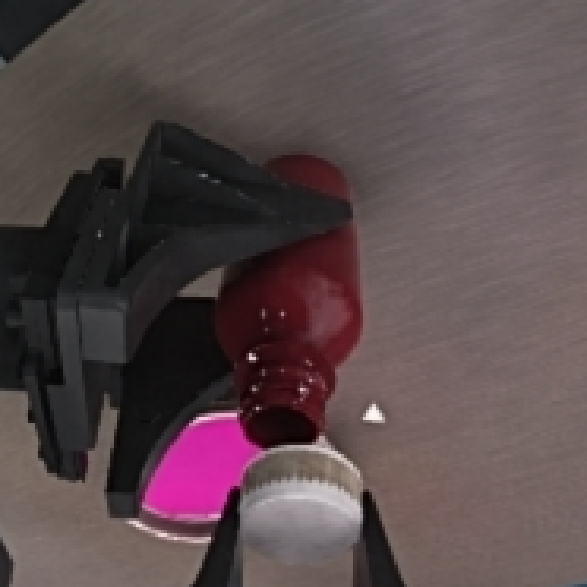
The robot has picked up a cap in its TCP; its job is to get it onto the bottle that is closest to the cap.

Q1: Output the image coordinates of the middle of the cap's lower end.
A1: (300, 484)

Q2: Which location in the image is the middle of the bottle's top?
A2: (280, 430)

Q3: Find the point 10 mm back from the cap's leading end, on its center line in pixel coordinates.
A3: (299, 517)

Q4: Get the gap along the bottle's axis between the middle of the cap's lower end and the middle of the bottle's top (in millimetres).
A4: 28.5

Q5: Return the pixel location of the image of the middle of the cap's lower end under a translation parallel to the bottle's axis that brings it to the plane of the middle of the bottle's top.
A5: (303, 399)

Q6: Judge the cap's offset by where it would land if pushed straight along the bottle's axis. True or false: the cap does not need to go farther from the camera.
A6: False

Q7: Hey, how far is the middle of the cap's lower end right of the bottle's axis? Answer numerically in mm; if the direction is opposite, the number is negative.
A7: 6.1

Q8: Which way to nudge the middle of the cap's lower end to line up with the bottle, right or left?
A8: Left

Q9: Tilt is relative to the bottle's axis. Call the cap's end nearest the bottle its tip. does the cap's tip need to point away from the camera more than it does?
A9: no

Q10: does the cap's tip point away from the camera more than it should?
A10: yes

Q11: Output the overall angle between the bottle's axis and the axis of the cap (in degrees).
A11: 6
